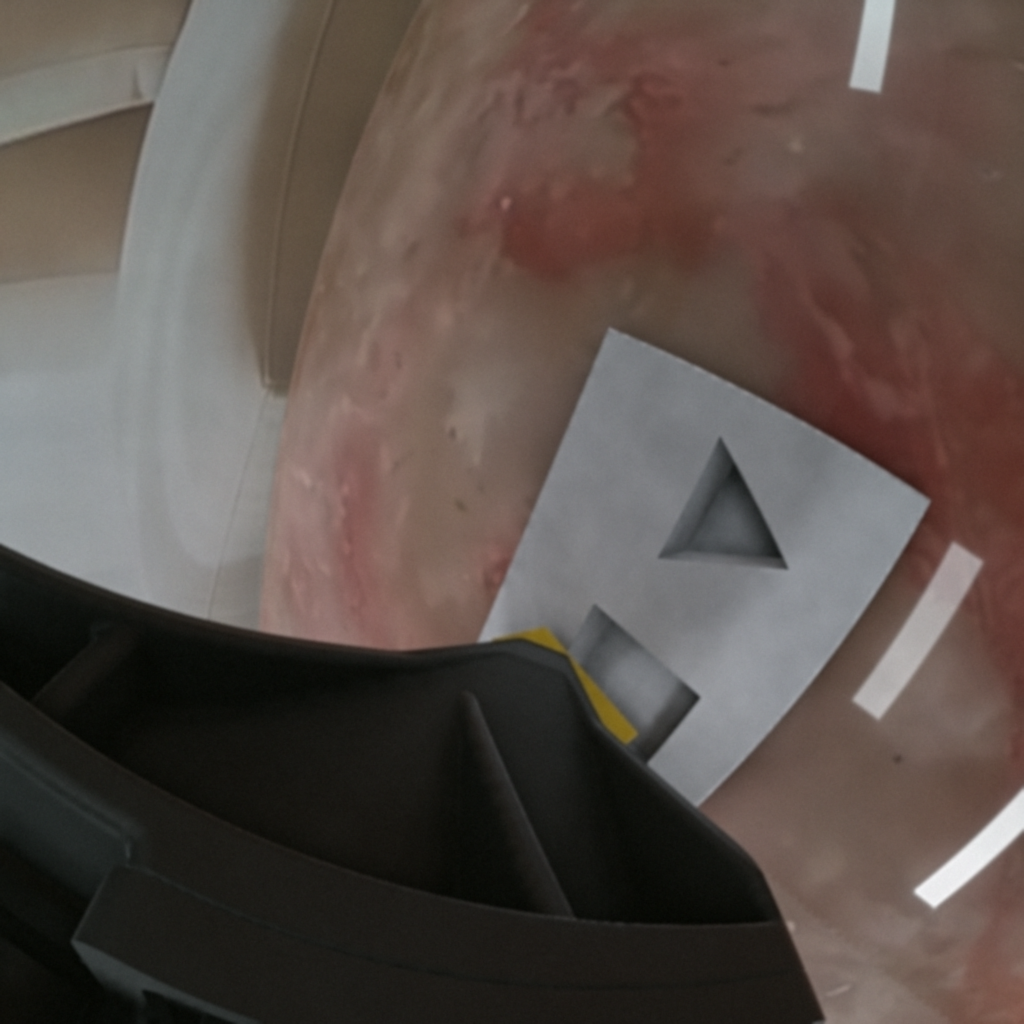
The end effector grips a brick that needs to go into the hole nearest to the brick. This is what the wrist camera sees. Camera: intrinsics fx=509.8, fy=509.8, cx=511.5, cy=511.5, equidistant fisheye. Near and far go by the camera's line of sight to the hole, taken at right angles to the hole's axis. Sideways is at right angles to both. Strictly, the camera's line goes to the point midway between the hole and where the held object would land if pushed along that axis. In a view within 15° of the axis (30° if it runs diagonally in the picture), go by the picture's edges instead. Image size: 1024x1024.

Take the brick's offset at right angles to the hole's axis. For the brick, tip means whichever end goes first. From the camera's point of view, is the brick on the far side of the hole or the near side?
The far side

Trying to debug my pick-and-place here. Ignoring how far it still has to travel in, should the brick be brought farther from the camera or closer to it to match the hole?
Closer

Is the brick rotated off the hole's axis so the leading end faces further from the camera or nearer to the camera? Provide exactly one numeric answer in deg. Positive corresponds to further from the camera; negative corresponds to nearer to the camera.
11

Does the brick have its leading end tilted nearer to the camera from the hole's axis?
No

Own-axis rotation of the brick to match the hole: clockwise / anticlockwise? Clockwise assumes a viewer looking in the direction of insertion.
Anticlockwise

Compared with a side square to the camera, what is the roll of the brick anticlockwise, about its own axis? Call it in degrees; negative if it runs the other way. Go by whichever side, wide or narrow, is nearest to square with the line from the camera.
14

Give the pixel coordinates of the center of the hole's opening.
(612, 698)

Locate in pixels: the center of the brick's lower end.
(547, 720)

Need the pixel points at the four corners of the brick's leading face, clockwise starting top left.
(545, 625), (638, 733), (549, 805), (473, 707)

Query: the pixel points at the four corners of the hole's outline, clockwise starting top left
(594, 602), (701, 697), (627, 786), (541, 697)

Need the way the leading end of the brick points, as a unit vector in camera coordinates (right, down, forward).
[0.59, 0.06, 0.80]

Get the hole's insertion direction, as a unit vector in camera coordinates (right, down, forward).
[0.71, -0.04, 0.70]

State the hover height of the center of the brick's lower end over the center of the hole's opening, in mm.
13 mm

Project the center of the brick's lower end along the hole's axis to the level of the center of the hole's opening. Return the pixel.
(584, 702)

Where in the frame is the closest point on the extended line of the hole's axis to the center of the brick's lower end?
(576, 717)
